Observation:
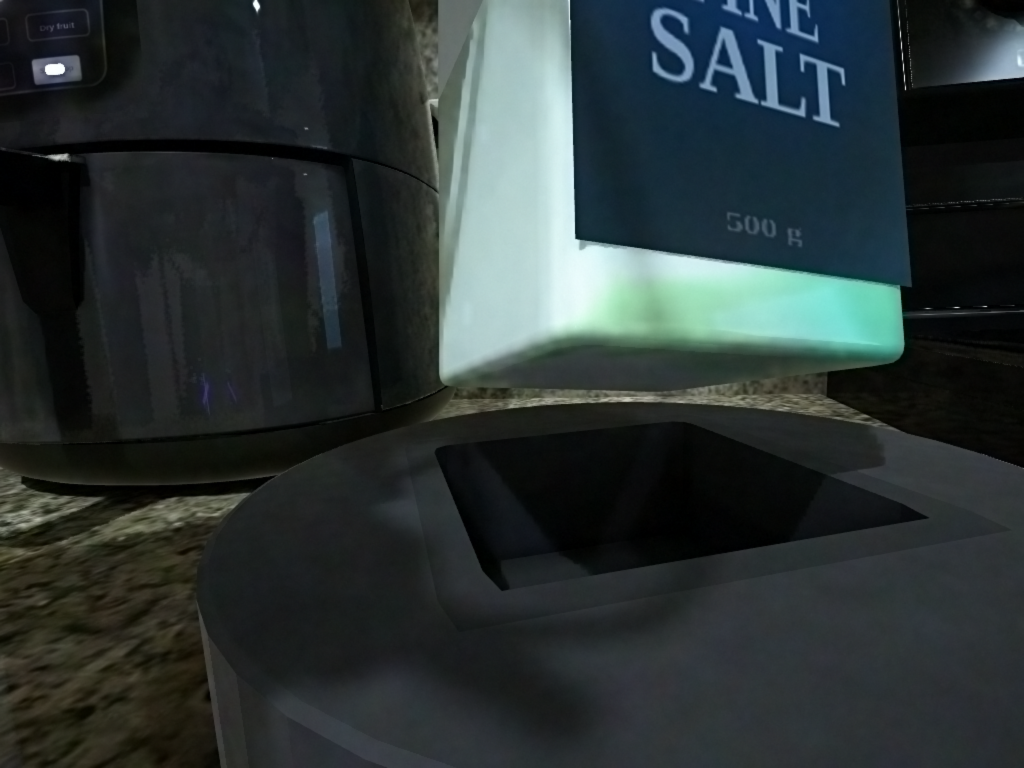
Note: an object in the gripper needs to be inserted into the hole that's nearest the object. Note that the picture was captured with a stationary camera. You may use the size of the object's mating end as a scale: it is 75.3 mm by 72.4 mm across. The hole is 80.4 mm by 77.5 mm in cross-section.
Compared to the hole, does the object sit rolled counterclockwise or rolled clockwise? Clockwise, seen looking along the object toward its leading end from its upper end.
Counterclockwise
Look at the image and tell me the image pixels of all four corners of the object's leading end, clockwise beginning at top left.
x=435, y=387, x=568, y=340, x=915, y=362, x=663, y=392
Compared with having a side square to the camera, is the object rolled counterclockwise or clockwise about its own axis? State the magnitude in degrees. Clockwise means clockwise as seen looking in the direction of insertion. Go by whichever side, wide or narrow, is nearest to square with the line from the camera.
34 degrees counterclockwise
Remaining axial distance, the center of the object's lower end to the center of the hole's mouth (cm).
2.1 cm
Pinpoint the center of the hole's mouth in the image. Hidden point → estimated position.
x=623, y=473
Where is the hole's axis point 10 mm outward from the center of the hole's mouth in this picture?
x=623, y=429
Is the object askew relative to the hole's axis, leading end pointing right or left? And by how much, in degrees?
1 degree right
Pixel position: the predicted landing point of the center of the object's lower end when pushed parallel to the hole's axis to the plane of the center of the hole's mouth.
x=635, y=469
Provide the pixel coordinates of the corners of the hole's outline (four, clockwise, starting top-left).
x=432, y=446, x=682, y=419, x=936, y=516, x=490, y=594
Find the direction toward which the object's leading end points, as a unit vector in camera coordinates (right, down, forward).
[0.01, 1.00, -0.09]
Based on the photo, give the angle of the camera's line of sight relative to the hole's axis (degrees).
72
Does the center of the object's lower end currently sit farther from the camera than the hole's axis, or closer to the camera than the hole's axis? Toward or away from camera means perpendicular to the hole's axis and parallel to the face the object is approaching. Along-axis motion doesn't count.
Farther
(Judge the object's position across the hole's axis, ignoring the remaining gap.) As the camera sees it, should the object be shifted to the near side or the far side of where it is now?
the near side
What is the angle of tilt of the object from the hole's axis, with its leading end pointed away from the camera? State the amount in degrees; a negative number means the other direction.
-15
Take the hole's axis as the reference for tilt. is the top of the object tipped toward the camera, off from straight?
no
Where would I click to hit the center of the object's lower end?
x=634, y=376
